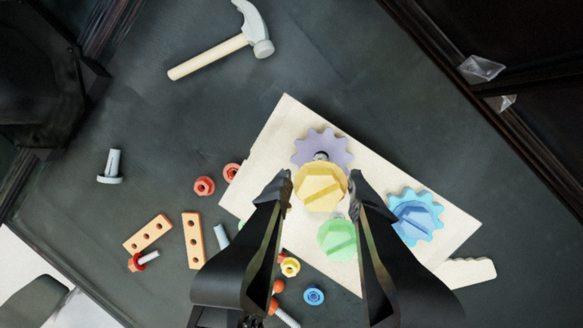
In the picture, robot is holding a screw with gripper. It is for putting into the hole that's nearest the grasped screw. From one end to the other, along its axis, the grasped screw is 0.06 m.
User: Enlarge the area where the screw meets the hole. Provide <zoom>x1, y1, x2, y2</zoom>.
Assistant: <zoom>260, 130, 360, 230</zoom>
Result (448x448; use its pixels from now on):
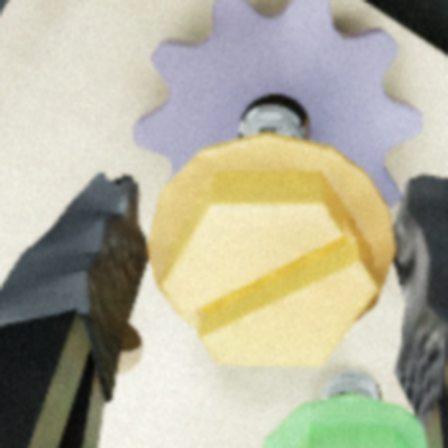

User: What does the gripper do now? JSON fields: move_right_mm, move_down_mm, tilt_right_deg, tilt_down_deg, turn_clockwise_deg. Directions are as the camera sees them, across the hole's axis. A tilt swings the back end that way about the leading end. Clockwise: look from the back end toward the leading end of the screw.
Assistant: {"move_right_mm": 0.3, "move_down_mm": 0.0, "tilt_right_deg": 1, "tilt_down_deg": -9, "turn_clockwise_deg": 0}
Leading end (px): x=273, y=131
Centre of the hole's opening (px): x=275, y=129
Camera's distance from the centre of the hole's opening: 17.9 cm
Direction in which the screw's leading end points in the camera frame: [0.14, -0.37, 0.92]

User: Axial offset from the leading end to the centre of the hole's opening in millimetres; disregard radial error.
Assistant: Can't tell exactly when looking along the axis: about 0 to 13 mm. A look from the side would help.
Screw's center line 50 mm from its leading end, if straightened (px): x=278, y=203
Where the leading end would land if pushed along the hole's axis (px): x=273, y=129
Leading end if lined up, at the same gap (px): x=275, y=131
